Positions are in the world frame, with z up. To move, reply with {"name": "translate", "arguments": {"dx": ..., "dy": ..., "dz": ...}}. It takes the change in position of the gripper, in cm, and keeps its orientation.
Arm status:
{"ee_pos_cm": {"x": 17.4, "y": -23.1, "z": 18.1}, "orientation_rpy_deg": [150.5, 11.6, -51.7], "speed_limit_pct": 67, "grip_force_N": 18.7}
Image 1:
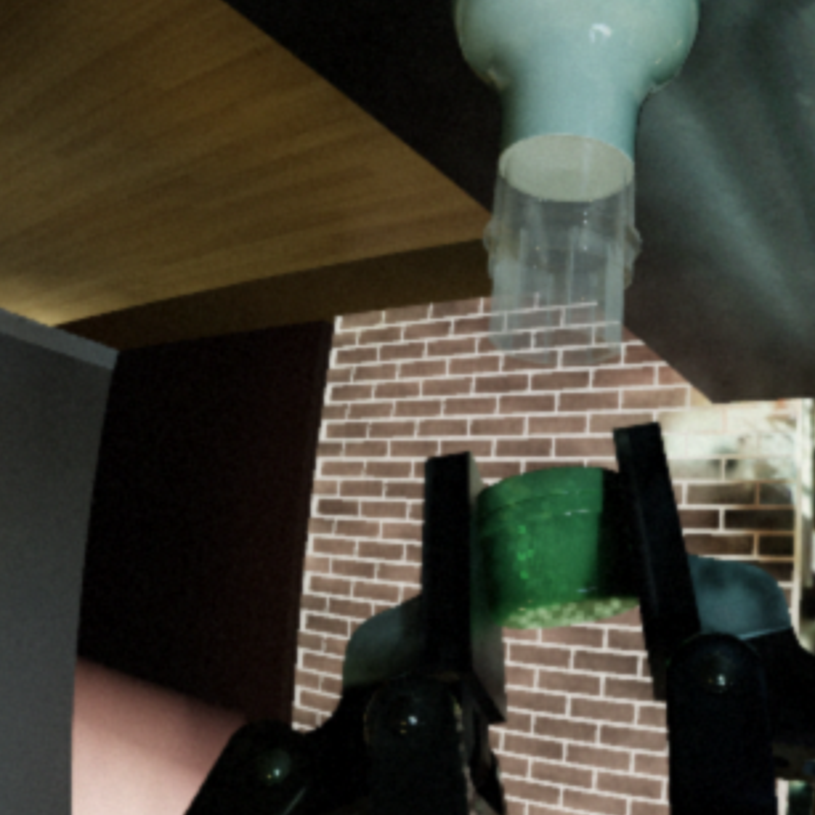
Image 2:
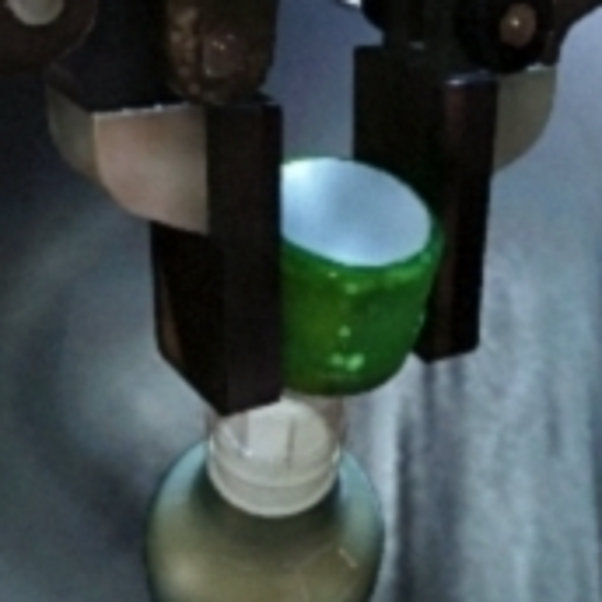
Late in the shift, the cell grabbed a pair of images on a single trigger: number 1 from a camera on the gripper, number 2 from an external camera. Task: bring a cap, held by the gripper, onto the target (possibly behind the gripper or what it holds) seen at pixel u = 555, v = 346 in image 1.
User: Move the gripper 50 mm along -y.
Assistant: {"name": "translate", "arguments": {"dx": 0.0, "dy": -5.0, "dz": 0.0}}
